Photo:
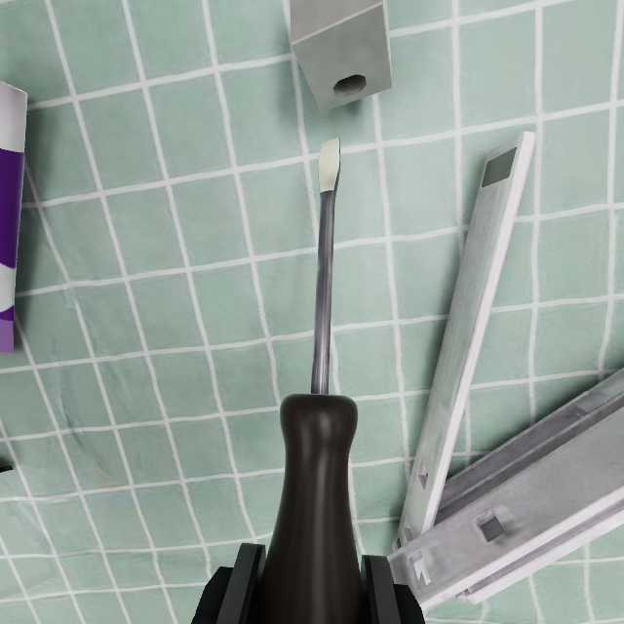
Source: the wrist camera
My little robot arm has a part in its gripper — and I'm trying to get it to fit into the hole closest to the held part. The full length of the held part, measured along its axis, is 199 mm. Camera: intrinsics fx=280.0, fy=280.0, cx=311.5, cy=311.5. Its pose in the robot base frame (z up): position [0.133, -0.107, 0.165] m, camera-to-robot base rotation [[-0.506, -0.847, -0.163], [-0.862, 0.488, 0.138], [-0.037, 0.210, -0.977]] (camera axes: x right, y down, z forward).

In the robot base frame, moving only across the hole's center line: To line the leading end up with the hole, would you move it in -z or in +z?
+z
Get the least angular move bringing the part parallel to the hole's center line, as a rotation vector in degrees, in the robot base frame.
[-2, -7, 3]
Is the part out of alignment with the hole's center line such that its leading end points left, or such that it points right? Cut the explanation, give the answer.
Right
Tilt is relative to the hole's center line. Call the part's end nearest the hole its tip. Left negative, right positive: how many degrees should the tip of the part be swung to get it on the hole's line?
-2.9°
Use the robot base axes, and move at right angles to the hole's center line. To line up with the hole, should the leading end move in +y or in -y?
-y
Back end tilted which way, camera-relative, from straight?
Toward the camera.
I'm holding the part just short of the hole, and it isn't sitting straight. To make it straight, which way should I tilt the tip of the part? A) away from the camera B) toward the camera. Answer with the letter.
B
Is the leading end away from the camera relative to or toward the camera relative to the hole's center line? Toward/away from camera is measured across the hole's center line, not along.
Away
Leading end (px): (330, 140)
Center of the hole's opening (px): (349, 86)
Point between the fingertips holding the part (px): (311, 598)
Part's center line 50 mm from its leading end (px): (325, 251)
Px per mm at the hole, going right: 2.5
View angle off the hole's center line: 43.2°
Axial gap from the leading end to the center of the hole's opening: 2.07 cm
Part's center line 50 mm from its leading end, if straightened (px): (333, 257)
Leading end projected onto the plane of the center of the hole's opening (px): (329, 96)
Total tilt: 7.8°
